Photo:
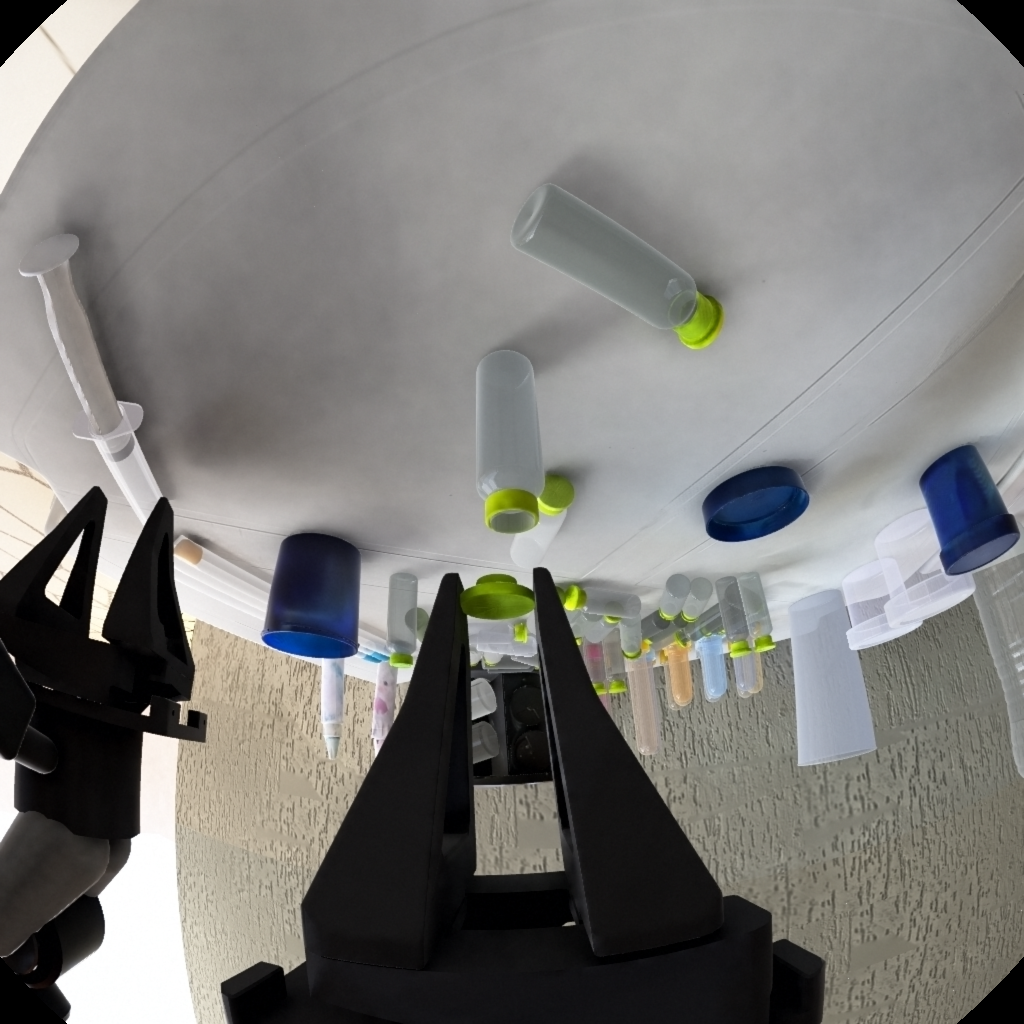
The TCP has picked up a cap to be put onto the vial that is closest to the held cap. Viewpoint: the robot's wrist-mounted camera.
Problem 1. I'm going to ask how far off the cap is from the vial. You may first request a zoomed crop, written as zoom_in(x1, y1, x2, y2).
zoom_in(380, 430, 560, 610)
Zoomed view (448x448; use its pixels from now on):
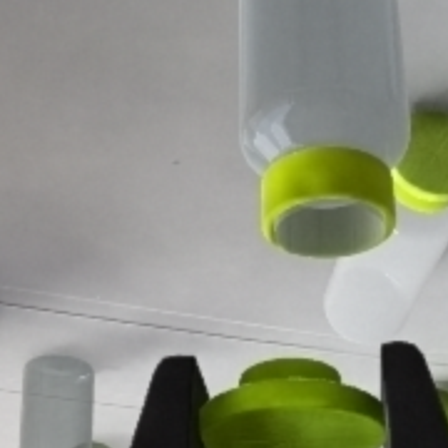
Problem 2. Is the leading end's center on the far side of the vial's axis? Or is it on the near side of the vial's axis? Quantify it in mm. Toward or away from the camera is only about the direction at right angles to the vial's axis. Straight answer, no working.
Near side, 5.2 mm
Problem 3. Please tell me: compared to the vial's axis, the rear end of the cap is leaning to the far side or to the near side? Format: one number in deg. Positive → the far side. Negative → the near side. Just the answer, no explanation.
-2
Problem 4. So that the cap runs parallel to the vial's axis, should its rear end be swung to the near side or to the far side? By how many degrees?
Far side, 2°
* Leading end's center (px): [290, 377]
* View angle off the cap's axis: 66°
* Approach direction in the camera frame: [-0.05, -0.86, 0.51]
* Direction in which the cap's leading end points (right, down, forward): [-0.05, -0.85, 0.53]
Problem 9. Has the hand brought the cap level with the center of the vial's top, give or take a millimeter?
No
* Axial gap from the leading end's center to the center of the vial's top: 18.6 mm
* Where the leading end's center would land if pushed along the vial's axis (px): [283, 206]
